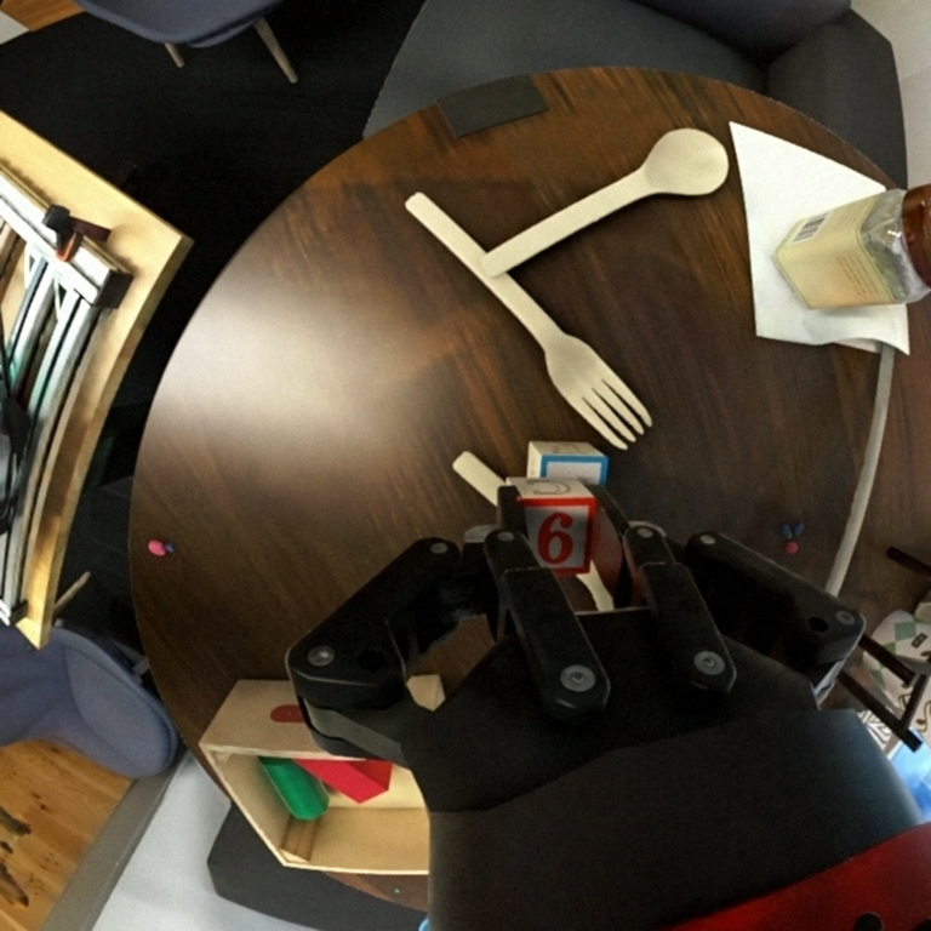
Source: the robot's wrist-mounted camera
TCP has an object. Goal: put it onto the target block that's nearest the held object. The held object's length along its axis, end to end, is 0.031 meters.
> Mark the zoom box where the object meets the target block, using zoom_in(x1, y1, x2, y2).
zoom_in(400, 380, 660, 640)
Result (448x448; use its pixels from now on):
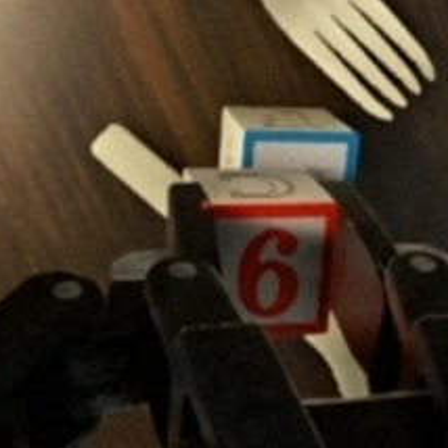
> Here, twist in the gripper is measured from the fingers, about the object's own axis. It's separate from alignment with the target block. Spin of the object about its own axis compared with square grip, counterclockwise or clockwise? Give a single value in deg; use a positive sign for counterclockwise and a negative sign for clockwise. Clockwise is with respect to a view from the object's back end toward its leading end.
0
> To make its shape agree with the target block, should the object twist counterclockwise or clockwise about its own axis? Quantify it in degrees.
1° clockwise
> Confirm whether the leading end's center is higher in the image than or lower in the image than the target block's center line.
Lower
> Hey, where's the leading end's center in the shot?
(241, 226)
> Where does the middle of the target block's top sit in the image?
(297, 188)
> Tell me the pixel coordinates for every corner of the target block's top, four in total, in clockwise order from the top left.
(240, 130), (359, 132), (349, 243), (233, 244)
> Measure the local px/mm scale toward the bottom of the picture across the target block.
4.0
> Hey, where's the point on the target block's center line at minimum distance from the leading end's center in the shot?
(298, 190)
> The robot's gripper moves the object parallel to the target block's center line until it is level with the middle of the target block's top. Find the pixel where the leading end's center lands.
(240, 224)
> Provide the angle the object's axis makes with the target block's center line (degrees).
0
